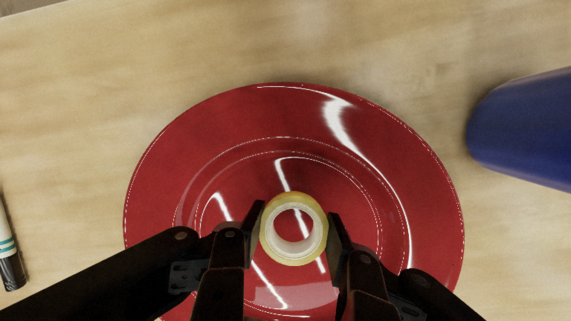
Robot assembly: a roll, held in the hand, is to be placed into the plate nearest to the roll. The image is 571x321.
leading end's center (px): (293, 222)
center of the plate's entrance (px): (283, 255)
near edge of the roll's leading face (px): (295, 190)
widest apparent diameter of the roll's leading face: 63 px
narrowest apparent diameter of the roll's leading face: 62 px
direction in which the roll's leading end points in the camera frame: [0.03, -0.02, 1.00]
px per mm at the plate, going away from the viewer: 1.1
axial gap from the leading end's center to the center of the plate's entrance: 8.7 mm
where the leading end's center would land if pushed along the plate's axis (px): (293, 215)
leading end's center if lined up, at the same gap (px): (282, 263)
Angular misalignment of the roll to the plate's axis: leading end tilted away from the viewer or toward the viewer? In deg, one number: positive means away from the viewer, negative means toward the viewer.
+11
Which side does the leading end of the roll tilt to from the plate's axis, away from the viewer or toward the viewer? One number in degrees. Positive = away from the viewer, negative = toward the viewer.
+11
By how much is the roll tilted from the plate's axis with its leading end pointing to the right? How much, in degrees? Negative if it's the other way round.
-1
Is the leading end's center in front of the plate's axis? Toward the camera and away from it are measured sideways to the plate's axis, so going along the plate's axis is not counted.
yes
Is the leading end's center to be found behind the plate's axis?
no
